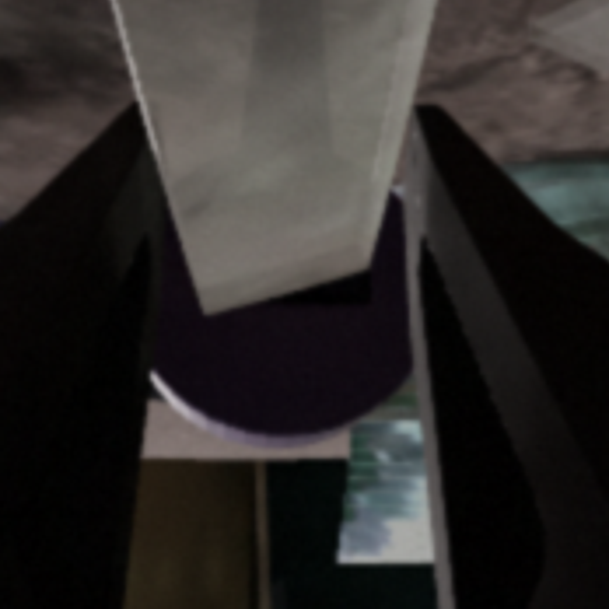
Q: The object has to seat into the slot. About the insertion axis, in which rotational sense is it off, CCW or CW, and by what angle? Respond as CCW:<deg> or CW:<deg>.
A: CCW:18
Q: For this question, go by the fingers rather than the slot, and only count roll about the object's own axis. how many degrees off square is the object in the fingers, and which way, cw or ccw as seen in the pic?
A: 18° ccw
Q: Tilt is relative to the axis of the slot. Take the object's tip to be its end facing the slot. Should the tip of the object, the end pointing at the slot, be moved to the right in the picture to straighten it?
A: No
